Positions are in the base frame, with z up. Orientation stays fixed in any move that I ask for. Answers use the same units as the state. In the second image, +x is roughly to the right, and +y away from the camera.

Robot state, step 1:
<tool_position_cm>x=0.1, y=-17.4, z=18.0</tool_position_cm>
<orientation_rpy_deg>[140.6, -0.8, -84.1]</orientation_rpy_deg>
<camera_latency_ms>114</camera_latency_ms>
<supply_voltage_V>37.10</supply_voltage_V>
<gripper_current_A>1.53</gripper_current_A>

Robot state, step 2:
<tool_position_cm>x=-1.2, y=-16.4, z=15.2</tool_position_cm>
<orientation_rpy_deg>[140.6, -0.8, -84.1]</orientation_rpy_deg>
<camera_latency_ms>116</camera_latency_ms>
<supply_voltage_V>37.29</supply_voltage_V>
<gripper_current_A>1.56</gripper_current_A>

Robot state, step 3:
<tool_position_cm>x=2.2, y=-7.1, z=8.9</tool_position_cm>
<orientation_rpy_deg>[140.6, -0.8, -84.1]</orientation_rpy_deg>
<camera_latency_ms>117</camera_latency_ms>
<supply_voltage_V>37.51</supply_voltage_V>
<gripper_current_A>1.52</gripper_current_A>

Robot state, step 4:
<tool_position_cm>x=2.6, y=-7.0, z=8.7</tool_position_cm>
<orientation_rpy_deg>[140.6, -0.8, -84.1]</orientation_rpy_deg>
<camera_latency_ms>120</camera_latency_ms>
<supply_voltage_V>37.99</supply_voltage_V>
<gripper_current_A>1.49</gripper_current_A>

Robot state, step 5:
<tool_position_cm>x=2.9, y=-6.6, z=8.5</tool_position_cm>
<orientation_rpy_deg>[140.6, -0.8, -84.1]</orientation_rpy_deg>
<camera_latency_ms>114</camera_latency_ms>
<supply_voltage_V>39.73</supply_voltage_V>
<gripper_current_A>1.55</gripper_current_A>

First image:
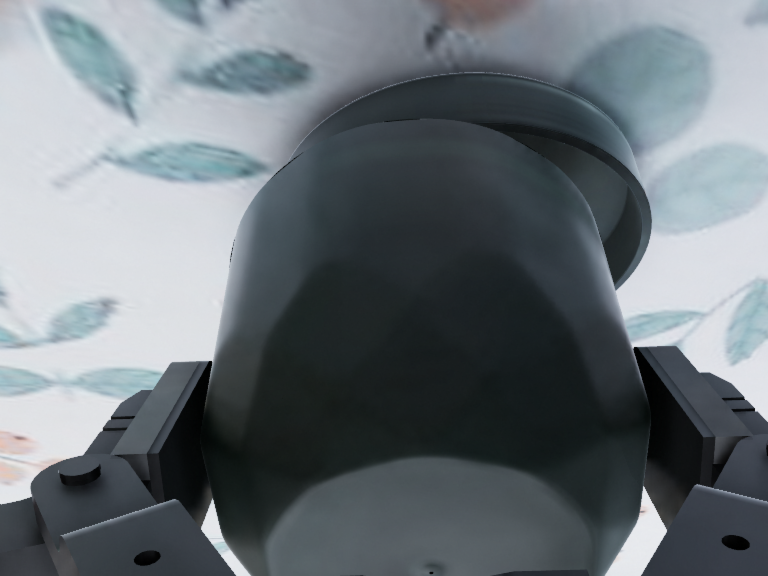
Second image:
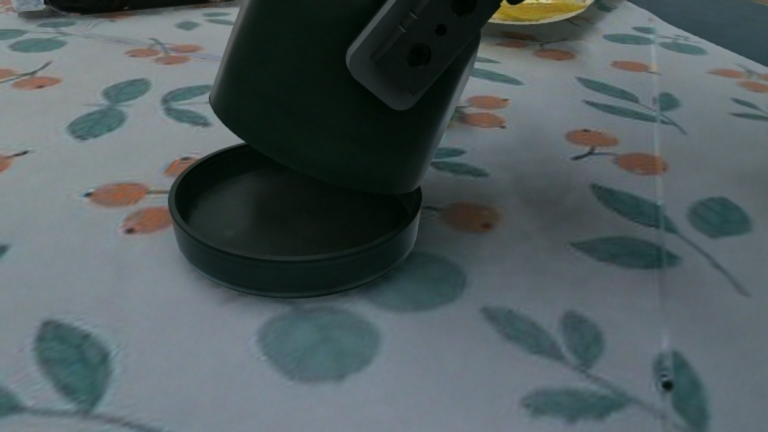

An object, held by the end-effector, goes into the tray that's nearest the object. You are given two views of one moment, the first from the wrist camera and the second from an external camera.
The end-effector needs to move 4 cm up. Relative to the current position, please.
x=0.0, y=0.0, z=4.0

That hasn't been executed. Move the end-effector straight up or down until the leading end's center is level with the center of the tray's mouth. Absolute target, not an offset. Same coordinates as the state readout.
x=2.9, y=-6.6, z=7.0

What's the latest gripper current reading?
1.55 A
